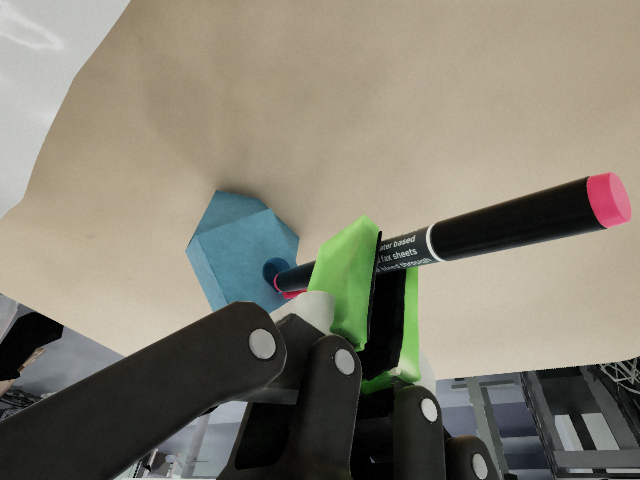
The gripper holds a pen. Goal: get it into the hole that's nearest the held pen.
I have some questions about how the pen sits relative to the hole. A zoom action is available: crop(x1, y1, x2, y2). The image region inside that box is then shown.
crop(230, 230, 340, 340)
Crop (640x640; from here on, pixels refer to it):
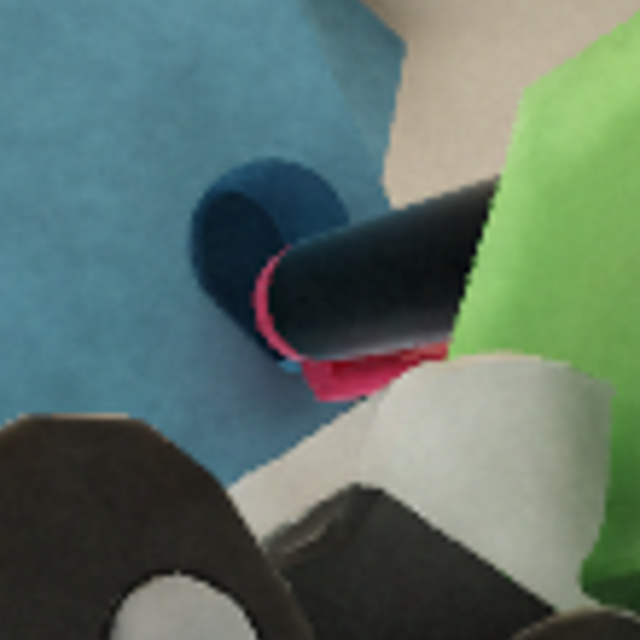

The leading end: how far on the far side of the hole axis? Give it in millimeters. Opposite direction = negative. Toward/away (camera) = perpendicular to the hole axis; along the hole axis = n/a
0

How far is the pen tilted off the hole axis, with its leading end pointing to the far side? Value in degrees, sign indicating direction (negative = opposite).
-3

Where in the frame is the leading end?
[312, 320]

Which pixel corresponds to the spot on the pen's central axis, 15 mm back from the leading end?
[393, 301]

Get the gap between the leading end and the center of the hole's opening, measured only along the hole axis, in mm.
2

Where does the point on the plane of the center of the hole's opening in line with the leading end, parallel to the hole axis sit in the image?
[302, 323]

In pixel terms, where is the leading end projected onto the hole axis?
[291, 257]

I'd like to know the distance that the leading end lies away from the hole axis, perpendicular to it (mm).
6
